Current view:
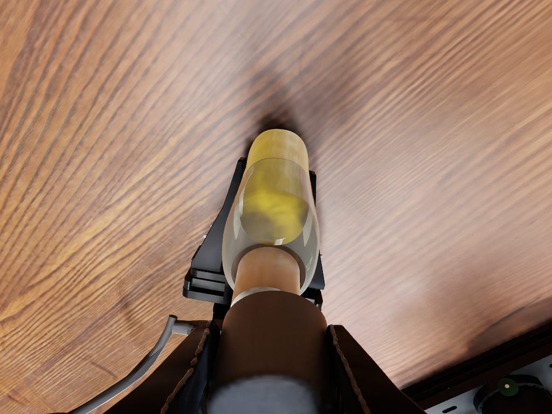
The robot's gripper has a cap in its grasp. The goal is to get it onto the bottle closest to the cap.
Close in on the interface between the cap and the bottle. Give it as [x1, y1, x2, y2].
[160, 164, 410, 414]
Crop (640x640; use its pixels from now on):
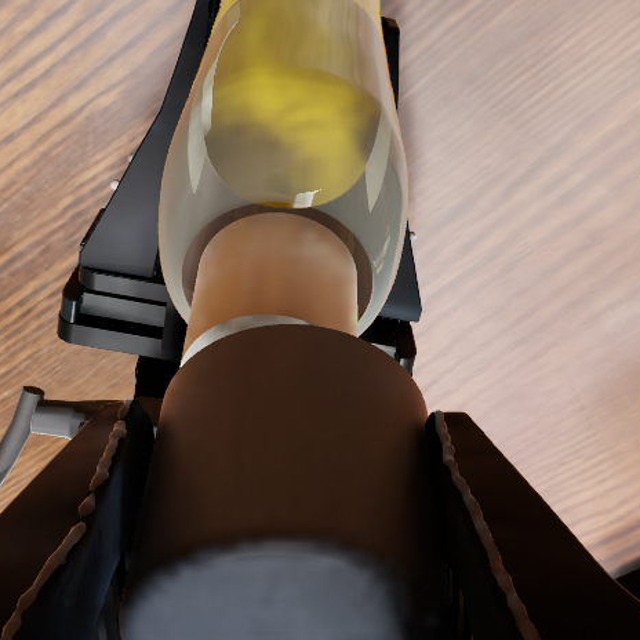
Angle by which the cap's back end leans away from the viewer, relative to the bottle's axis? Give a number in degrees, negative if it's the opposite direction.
0
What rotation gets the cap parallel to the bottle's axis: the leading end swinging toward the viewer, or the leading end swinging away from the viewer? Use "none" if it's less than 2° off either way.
none
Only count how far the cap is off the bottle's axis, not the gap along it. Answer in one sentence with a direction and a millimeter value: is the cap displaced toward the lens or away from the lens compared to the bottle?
It is displaced 11 mm toward the lens.
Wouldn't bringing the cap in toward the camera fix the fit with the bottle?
No
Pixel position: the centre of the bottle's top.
(268, 389)
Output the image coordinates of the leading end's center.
(294, 428)
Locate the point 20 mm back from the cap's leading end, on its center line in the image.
(287, 587)
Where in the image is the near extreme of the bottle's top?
(272, 318)
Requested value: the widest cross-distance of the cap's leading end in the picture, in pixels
268 px
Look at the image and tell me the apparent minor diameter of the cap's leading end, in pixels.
193 px
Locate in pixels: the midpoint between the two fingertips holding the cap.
(293, 456)
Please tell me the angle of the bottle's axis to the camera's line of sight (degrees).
45°
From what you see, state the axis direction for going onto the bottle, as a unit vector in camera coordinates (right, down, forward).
[0.03, -0.45, 0.89]
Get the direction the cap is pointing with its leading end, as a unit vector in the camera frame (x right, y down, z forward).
[0.03, -0.45, 0.89]
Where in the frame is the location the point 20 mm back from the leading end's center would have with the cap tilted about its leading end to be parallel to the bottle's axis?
(286, 588)
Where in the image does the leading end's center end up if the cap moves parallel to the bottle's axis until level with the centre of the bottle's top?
(298, 331)
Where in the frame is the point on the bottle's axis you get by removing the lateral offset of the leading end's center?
(259, 490)
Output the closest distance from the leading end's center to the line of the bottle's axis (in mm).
12 mm
